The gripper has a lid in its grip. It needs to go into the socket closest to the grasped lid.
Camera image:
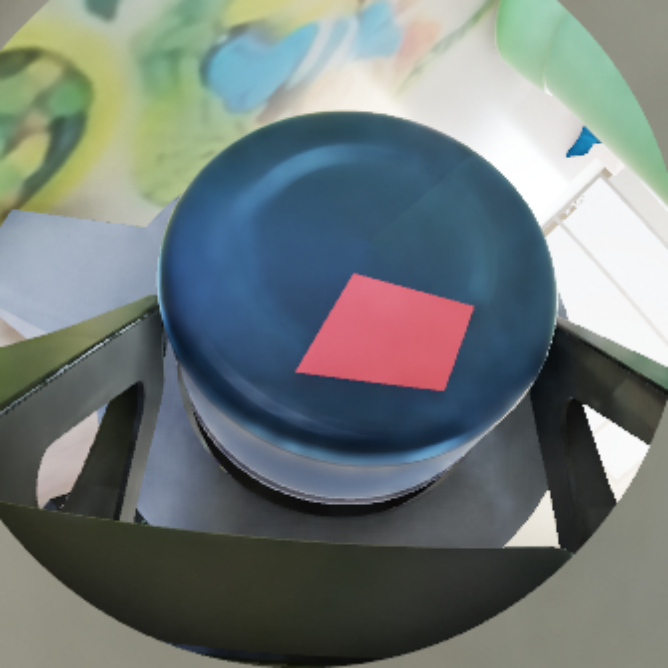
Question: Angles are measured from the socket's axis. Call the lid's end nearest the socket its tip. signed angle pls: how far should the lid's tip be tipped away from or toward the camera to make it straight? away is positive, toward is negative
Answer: +8.6°
